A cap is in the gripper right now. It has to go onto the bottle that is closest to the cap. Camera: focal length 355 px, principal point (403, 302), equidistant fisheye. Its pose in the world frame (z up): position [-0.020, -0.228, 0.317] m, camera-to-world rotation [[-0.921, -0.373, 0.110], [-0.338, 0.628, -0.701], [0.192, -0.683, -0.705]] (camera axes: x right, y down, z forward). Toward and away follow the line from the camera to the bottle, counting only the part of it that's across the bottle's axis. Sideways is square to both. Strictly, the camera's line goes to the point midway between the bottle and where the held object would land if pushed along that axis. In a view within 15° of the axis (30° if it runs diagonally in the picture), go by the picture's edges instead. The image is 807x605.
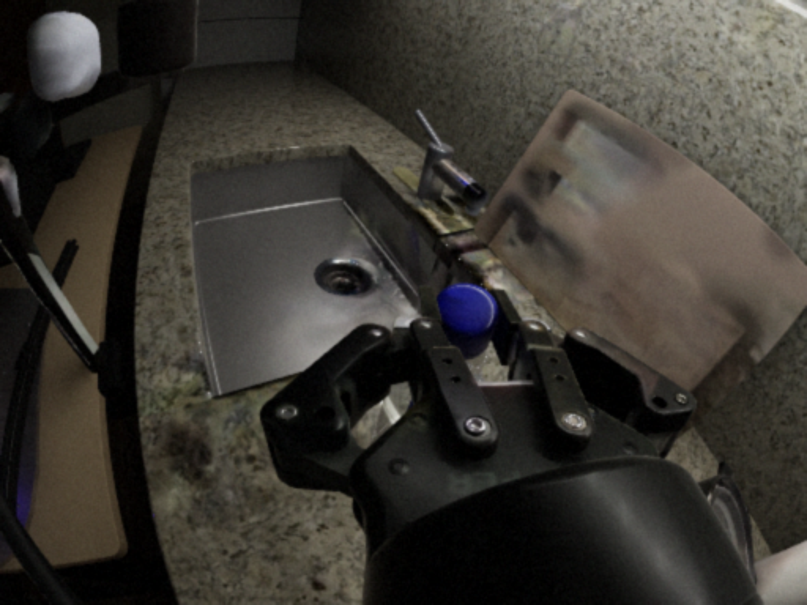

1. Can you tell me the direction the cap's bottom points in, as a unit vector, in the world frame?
[-0.13, -0.19, -0.97]

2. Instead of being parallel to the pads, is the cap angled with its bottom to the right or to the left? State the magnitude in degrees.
2° right

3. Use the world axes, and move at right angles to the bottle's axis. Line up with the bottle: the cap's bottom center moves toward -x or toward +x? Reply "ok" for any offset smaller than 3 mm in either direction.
-x

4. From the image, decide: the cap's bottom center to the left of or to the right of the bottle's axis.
left

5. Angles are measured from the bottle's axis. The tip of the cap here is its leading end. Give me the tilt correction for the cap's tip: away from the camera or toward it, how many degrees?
Toward the camera, 12°

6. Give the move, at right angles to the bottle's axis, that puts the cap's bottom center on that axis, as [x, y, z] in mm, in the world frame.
[-7.1, -2.5, 0.0]

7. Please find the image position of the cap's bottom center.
(460, 333)

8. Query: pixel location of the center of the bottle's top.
(466, 350)

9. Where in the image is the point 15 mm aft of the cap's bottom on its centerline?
(464, 316)

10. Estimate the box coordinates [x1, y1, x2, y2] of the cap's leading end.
[429, 308, 490, 360]

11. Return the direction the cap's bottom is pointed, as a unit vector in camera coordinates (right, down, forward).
[0.00, 0.59, 0.81]

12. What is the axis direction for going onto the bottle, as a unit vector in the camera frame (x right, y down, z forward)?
[-0.19, 0.68, 0.71]

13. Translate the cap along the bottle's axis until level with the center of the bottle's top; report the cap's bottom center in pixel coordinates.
(452, 348)

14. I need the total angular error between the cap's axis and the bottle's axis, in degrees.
13
